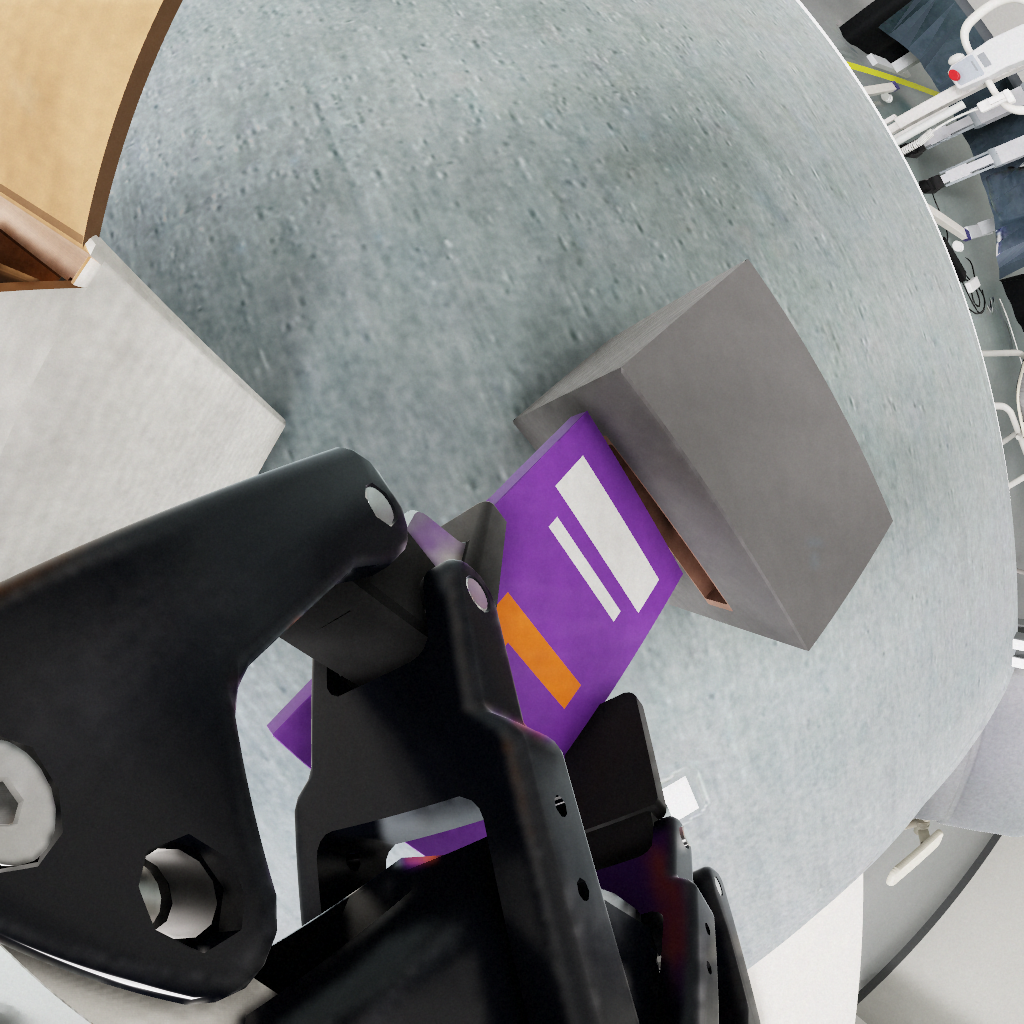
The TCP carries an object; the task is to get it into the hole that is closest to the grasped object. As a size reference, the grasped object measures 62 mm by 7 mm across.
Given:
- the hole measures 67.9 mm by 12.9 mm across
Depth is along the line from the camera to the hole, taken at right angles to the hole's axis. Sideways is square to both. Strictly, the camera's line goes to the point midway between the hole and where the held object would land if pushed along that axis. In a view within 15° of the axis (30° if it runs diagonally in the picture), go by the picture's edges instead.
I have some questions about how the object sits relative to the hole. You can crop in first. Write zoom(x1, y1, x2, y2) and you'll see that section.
zoom(300, 170, 790, 660)
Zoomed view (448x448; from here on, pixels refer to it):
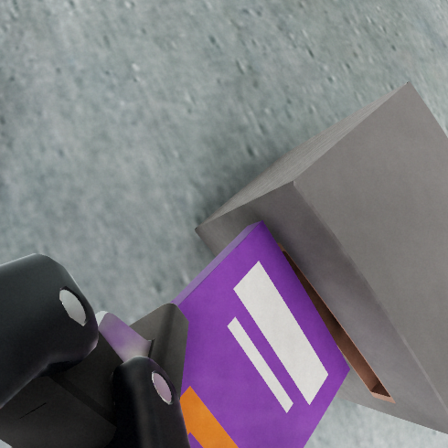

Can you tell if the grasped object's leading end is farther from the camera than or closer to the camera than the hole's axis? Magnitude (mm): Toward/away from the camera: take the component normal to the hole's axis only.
closer, 9.1 mm

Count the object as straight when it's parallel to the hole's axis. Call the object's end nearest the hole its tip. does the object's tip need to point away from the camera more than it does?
no

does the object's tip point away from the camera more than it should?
yes

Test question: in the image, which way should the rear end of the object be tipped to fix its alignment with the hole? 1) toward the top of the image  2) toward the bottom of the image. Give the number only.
1

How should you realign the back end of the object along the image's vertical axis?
Tilt it up

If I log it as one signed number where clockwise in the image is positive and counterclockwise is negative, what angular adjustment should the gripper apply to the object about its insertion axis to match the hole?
-7.4°

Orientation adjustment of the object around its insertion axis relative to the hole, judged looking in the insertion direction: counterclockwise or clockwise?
counterclockwise
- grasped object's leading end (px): (303, 301)
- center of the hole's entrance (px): (333, 328)
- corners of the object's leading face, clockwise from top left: (247, 225), (263, 219), (350, 369), (335, 369)
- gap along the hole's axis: 4.1 mm
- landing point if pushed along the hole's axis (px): (311, 292)
